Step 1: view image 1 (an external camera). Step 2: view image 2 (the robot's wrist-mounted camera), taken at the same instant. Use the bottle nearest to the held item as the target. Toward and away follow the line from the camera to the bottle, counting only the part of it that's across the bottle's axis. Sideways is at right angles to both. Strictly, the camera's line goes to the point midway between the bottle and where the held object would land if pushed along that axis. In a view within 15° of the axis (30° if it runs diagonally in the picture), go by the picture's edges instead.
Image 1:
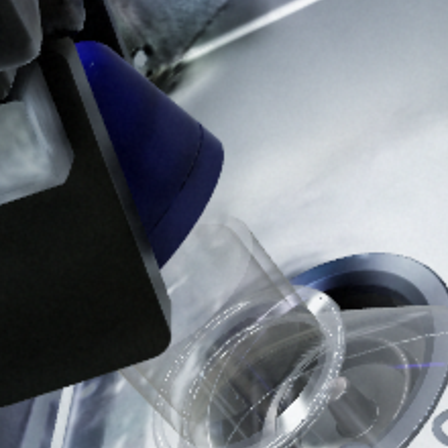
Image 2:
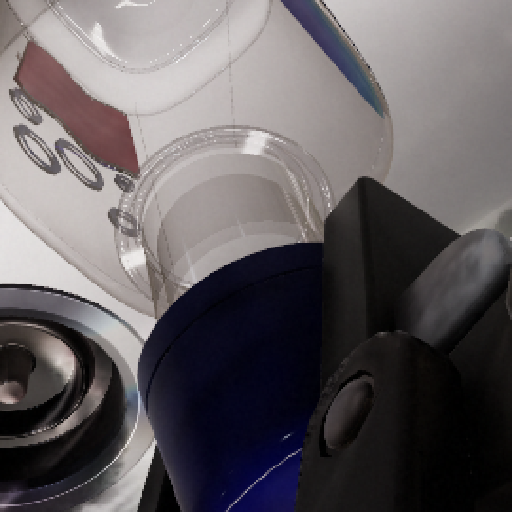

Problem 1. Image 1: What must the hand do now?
Tilt the held item's back end 11° right and 10° closer to the camera, pivoting on its leading end. Move the held item 1.0 mm left and 2.1 mm farther from the camera. Then slide it straight on.
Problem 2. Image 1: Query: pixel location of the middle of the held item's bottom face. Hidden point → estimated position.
(138, 230)
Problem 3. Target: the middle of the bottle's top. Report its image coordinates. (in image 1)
(171, 282)
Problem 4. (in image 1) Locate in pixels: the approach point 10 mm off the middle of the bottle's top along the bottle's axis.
(129, 233)
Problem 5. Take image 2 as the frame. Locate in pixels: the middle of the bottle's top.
(258, 308)
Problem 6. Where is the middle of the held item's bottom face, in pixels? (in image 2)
(272, 344)
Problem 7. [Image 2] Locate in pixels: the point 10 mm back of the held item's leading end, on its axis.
(304, 411)
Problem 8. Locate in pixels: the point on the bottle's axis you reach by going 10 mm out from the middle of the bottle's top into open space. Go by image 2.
(275, 356)
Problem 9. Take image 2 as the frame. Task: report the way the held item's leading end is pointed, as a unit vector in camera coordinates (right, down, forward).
[-0.42, -0.65, 0.63]
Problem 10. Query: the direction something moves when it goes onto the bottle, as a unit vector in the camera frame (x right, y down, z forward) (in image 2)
[-0.30, -0.51, 0.80]
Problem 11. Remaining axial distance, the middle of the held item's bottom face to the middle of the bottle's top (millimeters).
10.7 mm
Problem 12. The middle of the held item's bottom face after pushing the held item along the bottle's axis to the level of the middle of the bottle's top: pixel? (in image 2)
(254, 294)
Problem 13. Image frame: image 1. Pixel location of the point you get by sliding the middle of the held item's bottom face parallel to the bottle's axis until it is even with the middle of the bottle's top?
(182, 283)
